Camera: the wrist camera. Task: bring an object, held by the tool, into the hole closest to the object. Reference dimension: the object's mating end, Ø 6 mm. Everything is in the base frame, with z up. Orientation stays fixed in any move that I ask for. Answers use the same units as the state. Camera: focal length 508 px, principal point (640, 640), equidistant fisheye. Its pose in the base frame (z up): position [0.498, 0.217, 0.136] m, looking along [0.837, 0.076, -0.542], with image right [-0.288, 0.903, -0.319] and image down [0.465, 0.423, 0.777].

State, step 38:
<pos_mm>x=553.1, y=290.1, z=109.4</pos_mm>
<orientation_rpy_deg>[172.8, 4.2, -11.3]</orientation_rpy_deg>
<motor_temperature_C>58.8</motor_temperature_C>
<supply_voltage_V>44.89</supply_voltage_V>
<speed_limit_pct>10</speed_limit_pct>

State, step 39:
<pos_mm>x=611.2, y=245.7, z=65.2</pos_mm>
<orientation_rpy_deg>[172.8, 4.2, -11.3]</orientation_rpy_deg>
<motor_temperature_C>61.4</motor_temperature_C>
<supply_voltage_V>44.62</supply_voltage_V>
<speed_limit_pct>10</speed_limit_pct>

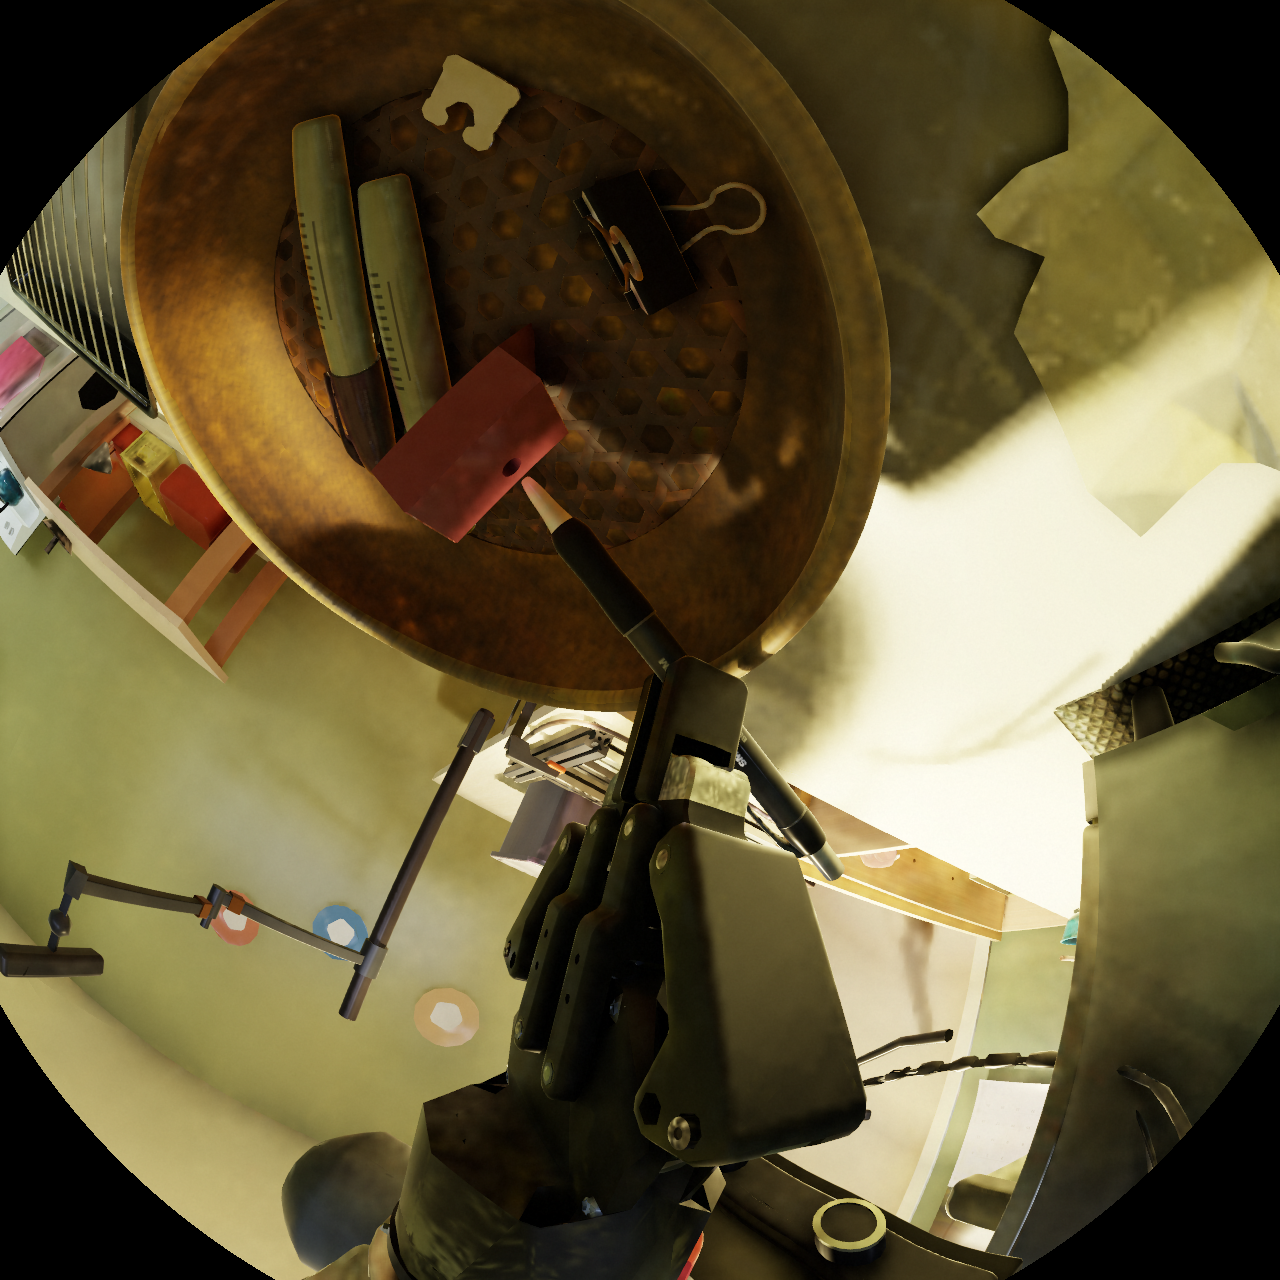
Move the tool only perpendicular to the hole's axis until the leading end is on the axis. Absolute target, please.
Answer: x=613.0, y=246.2, z=64.1
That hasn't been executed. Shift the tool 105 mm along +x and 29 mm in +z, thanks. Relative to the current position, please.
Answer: x=105.0, y=0.0, z=29.0
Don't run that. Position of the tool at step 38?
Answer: x=553.1, y=290.1, z=109.4
